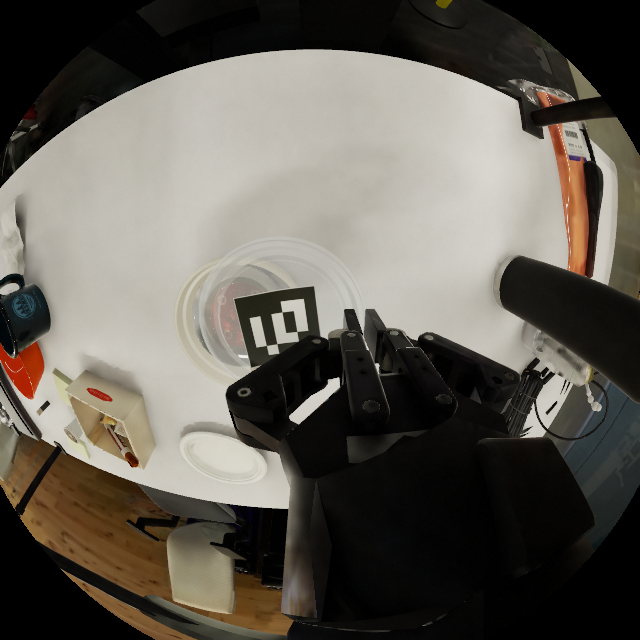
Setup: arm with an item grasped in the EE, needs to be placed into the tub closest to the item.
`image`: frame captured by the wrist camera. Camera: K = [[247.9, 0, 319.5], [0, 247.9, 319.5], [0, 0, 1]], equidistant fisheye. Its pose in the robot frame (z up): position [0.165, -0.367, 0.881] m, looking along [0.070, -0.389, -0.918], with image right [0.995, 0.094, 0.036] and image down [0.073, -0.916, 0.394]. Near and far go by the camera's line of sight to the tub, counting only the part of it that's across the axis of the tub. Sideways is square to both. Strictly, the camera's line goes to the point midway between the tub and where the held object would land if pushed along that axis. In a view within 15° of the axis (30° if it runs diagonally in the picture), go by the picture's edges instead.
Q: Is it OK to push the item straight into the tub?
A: Not yet. Shift the item 25 mm left and 24 mm away from the camera. Then guide it straight in.
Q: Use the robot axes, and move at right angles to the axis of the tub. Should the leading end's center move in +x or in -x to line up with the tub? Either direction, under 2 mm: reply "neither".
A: -x
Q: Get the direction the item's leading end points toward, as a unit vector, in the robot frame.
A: [0.00, -0.01, -1.00]
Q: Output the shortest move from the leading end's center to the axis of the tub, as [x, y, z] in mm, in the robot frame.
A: [-32.7, -13.0, 0.0]
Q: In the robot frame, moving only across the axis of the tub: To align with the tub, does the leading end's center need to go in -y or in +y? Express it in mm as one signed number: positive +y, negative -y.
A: -13
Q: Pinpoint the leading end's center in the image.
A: [281, 321]
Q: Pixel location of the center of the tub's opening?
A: [238, 332]
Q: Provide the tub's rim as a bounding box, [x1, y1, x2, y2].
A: [176, 262, 309, 388]
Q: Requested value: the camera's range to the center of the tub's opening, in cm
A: 19.2 cm
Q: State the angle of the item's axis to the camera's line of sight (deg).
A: 24°
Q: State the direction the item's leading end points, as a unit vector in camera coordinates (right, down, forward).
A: [-0.04, -0.38, 0.92]
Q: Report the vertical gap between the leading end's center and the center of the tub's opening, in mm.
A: 4 mm
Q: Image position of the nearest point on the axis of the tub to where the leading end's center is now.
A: [237, 334]
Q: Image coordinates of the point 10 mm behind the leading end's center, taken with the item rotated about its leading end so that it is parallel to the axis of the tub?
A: [279, 327]
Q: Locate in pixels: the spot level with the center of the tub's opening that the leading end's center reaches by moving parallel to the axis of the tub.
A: [281, 319]
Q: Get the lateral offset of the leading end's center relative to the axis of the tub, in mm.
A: 35 mm
